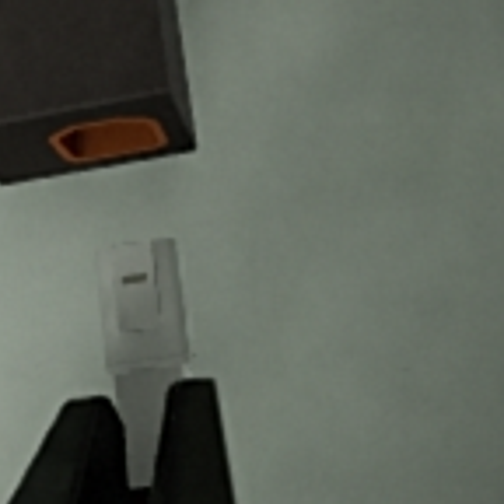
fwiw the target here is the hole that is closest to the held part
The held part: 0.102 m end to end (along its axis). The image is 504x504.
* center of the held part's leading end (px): (139, 248)
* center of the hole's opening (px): (109, 141)
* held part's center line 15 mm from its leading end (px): (153, 377)
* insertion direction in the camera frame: [-0.11, -0.93, 0.36]
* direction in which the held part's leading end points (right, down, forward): [-0.11, -0.93, 0.34]
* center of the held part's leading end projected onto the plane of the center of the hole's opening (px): (127, 139)
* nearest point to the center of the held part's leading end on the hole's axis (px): (121, 251)
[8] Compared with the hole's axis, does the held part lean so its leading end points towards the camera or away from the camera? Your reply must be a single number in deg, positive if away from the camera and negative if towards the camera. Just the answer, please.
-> -1
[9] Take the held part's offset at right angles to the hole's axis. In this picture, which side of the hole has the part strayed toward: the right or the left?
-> It has strayed toward the right.
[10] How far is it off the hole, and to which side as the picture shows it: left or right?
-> 2.2 mm to the right
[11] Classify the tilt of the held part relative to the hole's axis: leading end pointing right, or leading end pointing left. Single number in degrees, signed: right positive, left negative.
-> 0
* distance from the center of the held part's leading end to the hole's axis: 2.2 mm
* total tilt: 1°
